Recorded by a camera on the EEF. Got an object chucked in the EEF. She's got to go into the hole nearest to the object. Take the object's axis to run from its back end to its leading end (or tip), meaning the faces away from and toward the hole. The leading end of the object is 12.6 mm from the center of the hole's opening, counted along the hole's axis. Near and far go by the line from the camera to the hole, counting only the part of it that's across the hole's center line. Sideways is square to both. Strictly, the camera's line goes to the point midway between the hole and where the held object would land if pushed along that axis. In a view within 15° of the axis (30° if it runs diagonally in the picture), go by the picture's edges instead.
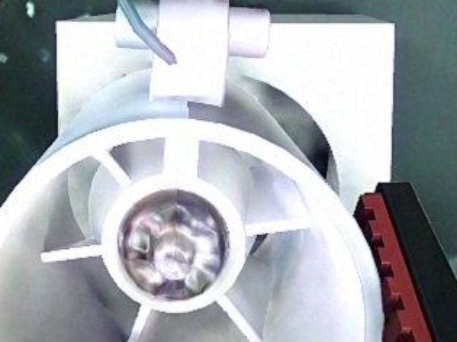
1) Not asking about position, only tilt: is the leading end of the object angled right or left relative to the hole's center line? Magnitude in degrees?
10 degrees left
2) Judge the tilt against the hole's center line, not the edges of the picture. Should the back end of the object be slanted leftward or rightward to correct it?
It should be slanted leftward.
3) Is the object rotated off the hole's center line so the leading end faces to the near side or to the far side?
Far side
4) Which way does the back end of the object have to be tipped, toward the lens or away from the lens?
Away from the lens
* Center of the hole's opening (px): (221, 183)
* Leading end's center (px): (173, 181)
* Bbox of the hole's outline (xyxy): [115, 72, 339, 291]
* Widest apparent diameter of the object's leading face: 235 px
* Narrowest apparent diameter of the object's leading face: 226 px
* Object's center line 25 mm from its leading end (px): (173, 227)
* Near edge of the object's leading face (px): (215, 73)
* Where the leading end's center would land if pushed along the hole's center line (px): (182, 165)
